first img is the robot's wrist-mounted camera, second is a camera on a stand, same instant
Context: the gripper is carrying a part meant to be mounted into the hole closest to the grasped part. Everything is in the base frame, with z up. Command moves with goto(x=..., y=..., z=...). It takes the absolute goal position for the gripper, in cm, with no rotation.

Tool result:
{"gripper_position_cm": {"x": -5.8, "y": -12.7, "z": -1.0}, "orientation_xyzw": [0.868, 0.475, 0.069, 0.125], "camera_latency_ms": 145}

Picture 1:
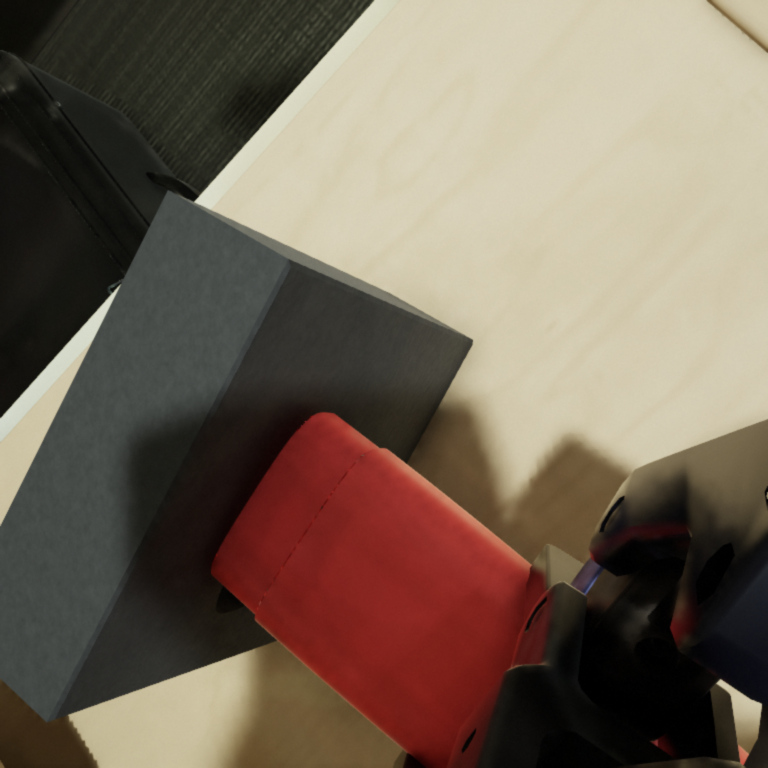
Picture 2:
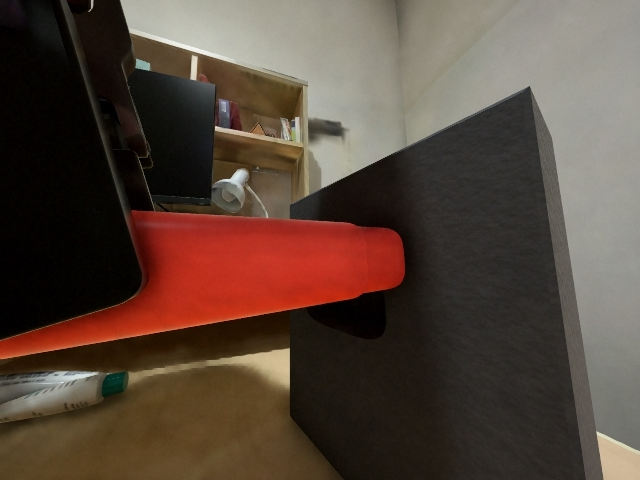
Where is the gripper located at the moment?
{"x": -5.8, "y": -12.7, "z": -1.0}

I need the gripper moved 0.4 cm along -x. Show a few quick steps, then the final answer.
Now at {"x": -5.8, "y": -12.7, "z": -1.0}
Move by {"x": -0.4, "y": 0.0, "z": 0.0}
x: -5.8 - 0.4 = -6.2
y: -12.7 + 0.0 = -12.7
z: -1.0 + 0.0 = -1.0
Answer: goto(x=-6.2, y=-12.7, z=-1.0)
